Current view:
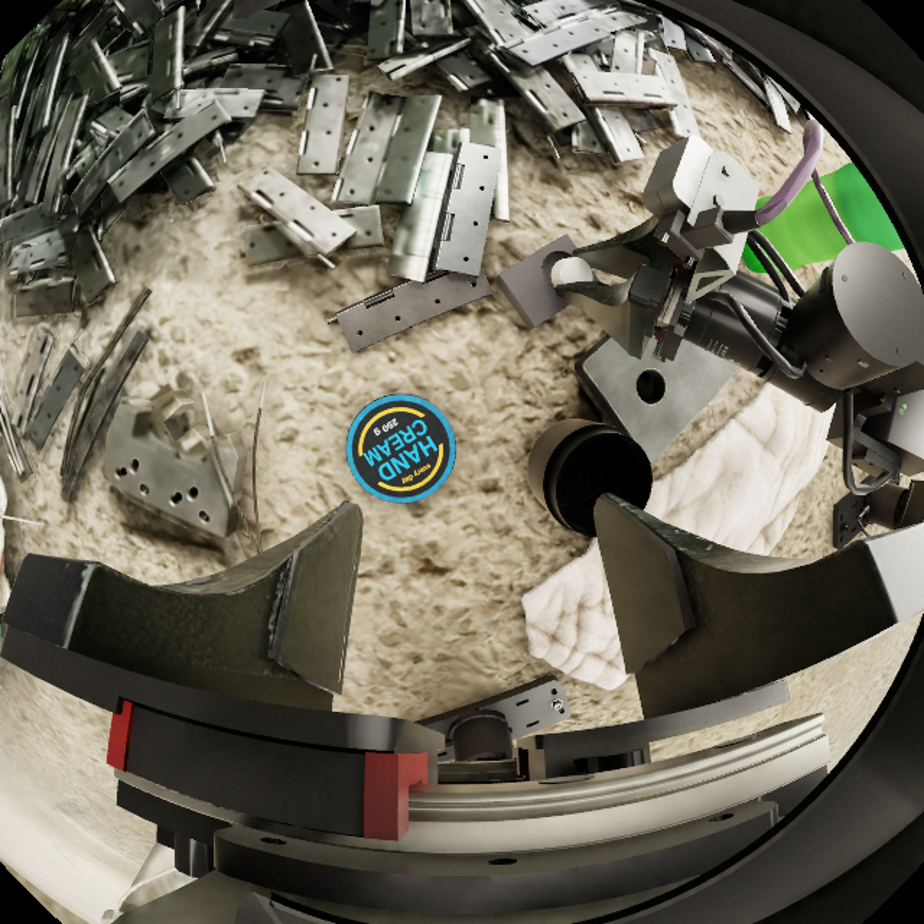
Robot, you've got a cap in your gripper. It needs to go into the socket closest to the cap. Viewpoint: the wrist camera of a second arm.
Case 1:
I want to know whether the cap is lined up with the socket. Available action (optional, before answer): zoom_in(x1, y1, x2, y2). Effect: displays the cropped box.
zoom_in(520, 210, 670, 360)
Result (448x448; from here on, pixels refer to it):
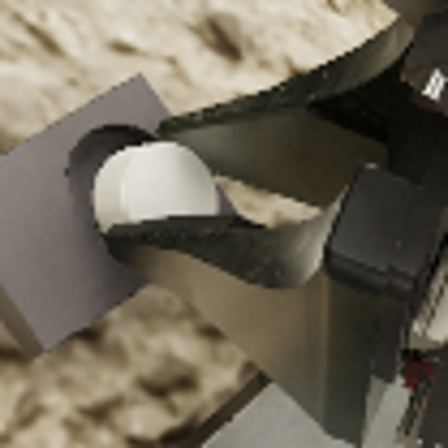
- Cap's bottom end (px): (140, 203)
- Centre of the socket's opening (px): (124, 180)
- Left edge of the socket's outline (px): (66, 174)
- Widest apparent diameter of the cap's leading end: 110 px
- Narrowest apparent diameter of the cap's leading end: 92 px
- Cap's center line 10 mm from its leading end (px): (161, 200)
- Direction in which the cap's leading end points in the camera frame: [-0.33, -0.30, 0.90]
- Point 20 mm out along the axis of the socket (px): (149, 161)
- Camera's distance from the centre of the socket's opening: 35.2 cm
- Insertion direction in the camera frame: [-0.09, -0.19, 0.98]

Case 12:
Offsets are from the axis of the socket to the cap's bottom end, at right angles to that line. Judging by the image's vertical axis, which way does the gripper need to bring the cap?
Up

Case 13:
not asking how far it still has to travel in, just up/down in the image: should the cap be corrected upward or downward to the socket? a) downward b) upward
b

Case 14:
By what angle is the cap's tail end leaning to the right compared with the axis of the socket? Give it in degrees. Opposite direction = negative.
+14.0

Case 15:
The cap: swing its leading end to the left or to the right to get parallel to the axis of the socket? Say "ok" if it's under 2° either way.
Right
